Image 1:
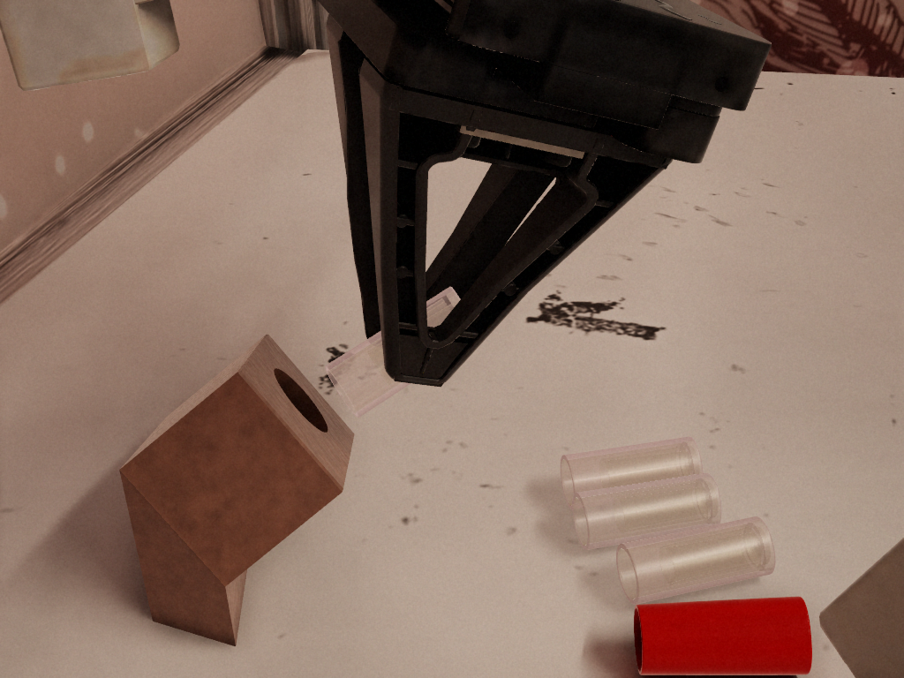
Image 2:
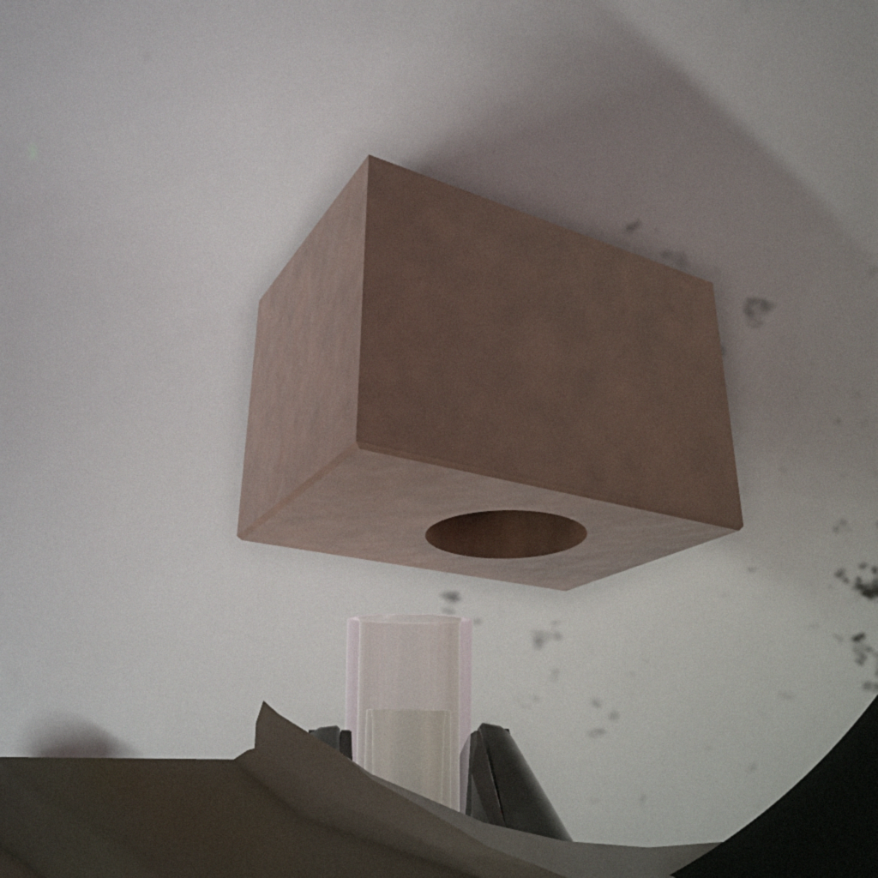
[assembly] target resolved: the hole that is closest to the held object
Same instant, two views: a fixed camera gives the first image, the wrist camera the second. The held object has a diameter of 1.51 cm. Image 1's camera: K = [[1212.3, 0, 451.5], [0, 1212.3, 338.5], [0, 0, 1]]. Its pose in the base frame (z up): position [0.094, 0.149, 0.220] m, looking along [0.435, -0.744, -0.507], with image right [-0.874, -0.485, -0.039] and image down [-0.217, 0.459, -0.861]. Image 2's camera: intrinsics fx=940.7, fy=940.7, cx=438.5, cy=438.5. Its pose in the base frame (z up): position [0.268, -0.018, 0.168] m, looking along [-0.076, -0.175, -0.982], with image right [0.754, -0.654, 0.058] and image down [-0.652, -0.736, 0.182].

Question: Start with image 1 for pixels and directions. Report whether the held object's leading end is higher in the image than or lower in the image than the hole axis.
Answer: Lower
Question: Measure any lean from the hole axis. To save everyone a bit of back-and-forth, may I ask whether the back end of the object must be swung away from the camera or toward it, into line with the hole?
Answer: Toward
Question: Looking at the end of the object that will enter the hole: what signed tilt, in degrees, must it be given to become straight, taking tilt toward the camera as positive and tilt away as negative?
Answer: -5°
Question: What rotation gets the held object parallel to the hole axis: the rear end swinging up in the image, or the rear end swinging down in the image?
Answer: Up
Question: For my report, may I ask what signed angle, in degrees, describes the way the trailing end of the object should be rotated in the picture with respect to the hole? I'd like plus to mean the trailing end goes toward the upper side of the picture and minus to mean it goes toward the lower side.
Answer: +6°
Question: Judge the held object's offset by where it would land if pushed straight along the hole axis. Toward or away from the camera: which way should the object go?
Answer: Away from the camera
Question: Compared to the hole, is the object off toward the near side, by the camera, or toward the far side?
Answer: Toward the near side, 11.4 mm.
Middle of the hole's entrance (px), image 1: [301, 400]
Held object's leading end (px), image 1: [341, 392]
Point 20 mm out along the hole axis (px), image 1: [361, 350]
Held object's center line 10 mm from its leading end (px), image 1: [376, 369]
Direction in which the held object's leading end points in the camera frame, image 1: [-0.84, 0.54, -0.01]
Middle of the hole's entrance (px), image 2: [505, 536]
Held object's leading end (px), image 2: [410, 618]
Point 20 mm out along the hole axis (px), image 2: [509, 695]
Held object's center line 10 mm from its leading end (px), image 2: [408, 704]
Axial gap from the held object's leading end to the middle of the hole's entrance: 11.4 mm
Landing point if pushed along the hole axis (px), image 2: [411, 528]
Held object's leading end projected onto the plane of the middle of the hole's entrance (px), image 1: [305, 421]
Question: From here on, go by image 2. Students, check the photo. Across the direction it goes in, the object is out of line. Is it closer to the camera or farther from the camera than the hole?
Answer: Closer
